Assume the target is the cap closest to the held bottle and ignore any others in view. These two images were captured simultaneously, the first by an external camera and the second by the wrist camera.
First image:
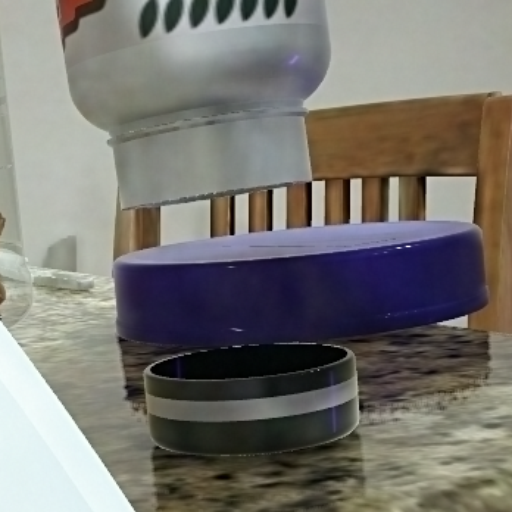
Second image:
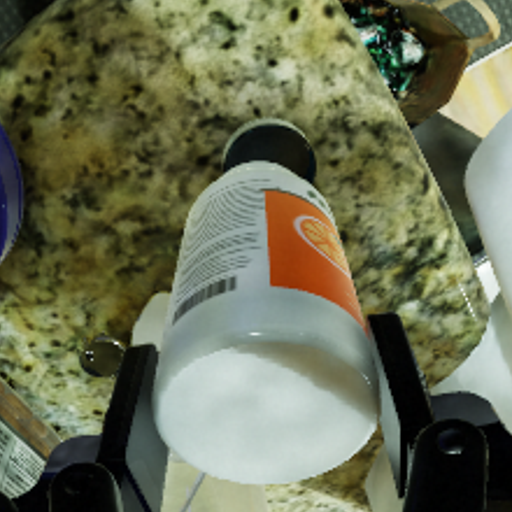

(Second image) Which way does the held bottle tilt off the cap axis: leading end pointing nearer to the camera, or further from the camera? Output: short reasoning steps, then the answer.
If it were straight, the held bottle would be seen about 23° from end-on
It's seen about 26° from end-on
Its tail end leans 26 - 23 = 3° further from the camera, so its leading end points nearer to the camera
=> nearer
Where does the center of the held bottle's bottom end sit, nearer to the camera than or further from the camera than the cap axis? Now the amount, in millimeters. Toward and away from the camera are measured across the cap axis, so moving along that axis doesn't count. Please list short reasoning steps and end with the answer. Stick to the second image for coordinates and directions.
The second image: leading end at [259, 207], cap at [270, 169]
The first image: leading end at [216, 195], cap at [247, 360]
Let g be the gap along the axis, d the offset away from the second image's camera, and s the offset to the right in the second image
s ≈ -8.1 mm
In the second image it looks 12.1 mm out along the axis: 0.33 g + 0.94 d + 0.05 s = 12.1
In the first image it looks 32.2 mm out along the axis: 0.99 g - 0.02 d - 0.16 s = 32.2
Solving: g = 31.3 mm, d = 2.3 mm
=> 2.3 mm further
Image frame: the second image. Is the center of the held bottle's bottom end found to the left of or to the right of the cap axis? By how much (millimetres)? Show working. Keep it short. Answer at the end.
Leading end at [259, 207], cap at [270, 169]
Gap along the axis ≈ 31.3 mm
Pushed straight in, it lands at [253, 179]
Its miss has a component of 19.3 px to the left
Scale that way ≈ 2.37 px/mm
Offset = 19.3 / 2.37 = 8.1 mm
=> 8.1 mm left
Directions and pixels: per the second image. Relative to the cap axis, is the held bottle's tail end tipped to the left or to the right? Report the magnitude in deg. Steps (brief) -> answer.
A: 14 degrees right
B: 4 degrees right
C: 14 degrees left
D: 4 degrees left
Leading end at [259, 207]
50 mm back along its center line: [262, 283]
If it were straight, that would be at [273, 274]
The difference has a component of 13.1 px to the left
At about 3.46 px/mm, that's 13.1 / 3.46 = 3.8 mm
Its tail end leans asin(3.8 / 50) = 4° that way, so its leading end points to the right
=> D
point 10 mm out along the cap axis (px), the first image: [243, 308]
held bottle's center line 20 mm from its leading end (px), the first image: [201, 91]
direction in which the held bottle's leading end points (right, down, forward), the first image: [0.15, 0.99, 0.07]
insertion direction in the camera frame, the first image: [0.11, 0.98, 0.14]
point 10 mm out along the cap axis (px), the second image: [272, 177]
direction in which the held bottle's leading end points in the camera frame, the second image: [-0.01, -0.51, 0.86]
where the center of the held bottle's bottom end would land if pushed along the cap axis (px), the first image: [230, 355]
